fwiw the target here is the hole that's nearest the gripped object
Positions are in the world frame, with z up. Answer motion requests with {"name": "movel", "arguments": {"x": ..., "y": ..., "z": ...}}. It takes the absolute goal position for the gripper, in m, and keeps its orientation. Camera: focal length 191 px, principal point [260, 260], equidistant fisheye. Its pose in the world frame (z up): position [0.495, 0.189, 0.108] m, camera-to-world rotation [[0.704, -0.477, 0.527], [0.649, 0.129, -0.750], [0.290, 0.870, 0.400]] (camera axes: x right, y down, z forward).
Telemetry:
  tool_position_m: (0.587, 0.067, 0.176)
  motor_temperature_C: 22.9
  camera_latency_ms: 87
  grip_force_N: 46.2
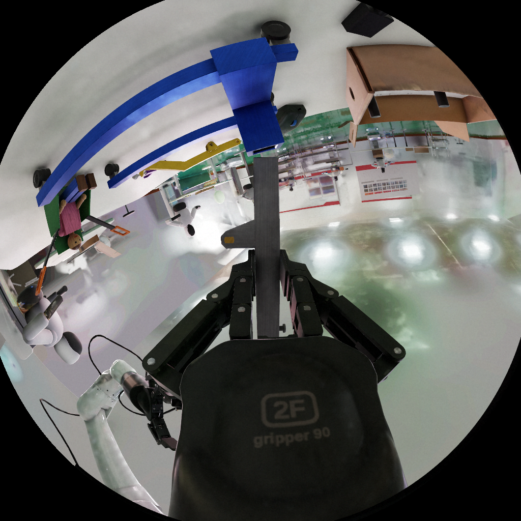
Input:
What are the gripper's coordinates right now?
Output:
(0.587, 0.067, 0.176)
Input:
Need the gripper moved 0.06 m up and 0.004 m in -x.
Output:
{"name": "movel", "arguments": {"x": 0.583, "y": 0.067, "z": 0.236}}
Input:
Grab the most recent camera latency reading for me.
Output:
87 ms
